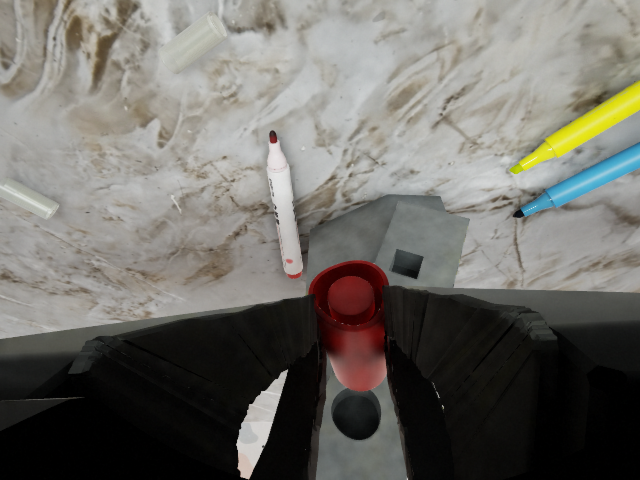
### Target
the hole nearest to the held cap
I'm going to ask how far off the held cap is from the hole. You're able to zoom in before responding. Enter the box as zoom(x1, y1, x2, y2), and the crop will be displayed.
zoom(290, 240, 530, 480)
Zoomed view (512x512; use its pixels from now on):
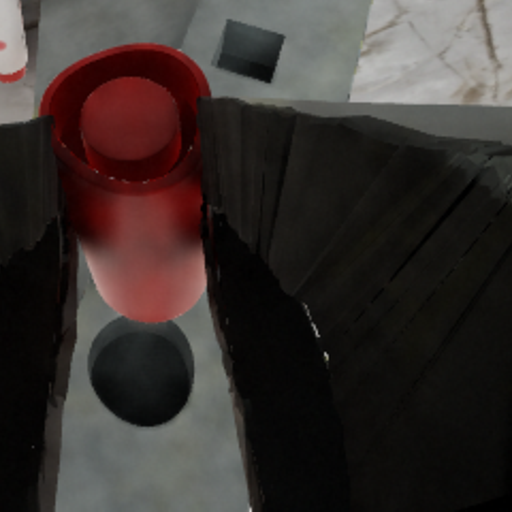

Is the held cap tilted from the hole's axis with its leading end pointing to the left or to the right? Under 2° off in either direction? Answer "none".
right

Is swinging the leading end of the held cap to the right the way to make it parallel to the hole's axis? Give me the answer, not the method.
no

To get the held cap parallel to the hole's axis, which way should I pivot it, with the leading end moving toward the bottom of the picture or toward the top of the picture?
up
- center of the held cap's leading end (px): [150, 263]
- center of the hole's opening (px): [141, 366]
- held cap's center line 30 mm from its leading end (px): [133, 149]
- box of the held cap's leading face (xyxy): [91, 208, 209, 323]
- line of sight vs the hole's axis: 12°
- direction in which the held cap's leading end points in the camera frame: [0.14, 0.64, 0.75]
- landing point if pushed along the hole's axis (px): [142, 368]
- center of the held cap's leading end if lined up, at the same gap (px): [149, 260]
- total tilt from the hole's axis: 6°
